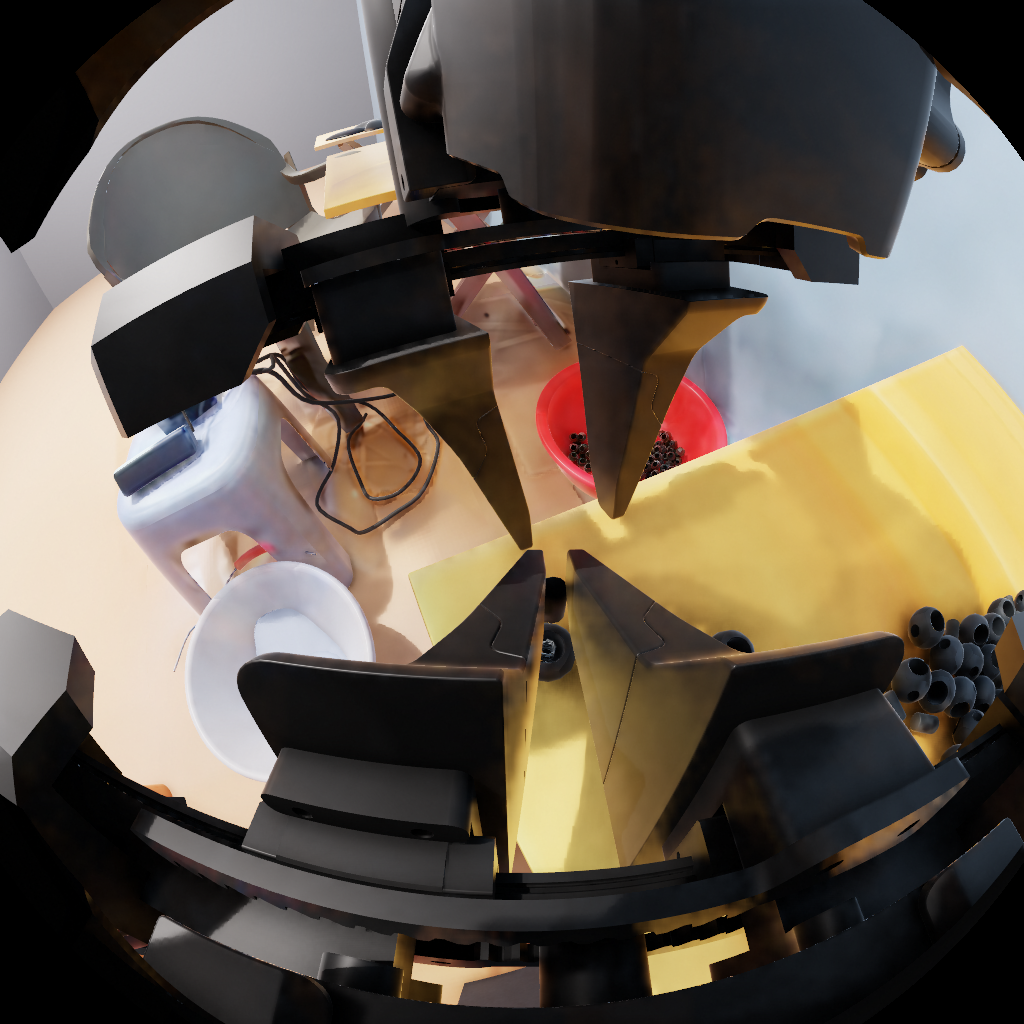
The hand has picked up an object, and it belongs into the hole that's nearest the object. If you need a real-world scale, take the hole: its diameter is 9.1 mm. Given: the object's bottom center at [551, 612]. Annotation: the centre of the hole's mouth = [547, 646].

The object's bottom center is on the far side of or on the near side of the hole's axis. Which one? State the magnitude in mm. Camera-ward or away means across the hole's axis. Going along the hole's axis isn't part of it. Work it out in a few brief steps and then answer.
Bottom at [551, 612], hole at [547, 646]
Gap along the axis ≈ 3.3 mm
Pushed straight in, it lands at [550, 616]
Its miss has a component of 30.6 px to the far side
Scale that way ≈ 3.32 px/mm
Offset = 30.6 / 3.32 = 9.2 mm
So: Far side, 9.2 mm
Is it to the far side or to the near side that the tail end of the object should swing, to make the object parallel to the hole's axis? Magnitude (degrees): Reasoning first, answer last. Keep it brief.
If it were straight, the object would be seen about 18° from end-on
It's seen about 31° from end-on
Its tail end leans 31 - 18 = 13° to the far side, so its bottom points to the near side
So: Near side, 13°
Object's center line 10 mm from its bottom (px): [553, 593]
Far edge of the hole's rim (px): [550, 631]
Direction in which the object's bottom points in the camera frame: [0.01, 0.70, 0.71]
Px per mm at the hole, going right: 3.5
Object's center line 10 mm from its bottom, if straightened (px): [552, 600]
